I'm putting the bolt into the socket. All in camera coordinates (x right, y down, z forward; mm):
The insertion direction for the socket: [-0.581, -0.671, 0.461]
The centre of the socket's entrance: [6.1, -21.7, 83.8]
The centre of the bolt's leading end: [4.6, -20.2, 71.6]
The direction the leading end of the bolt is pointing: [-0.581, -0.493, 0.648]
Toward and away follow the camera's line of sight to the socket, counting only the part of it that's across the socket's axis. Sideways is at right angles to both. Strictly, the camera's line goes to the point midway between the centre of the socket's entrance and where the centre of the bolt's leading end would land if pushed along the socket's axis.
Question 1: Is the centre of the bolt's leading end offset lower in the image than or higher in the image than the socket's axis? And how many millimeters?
higher, 1 mm
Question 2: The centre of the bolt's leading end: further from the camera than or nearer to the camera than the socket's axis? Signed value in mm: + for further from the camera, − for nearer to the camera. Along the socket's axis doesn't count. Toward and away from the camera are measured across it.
-11
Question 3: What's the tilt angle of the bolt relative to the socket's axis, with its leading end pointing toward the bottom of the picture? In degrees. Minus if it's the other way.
10
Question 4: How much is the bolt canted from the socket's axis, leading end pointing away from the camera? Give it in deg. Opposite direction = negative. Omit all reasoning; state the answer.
11
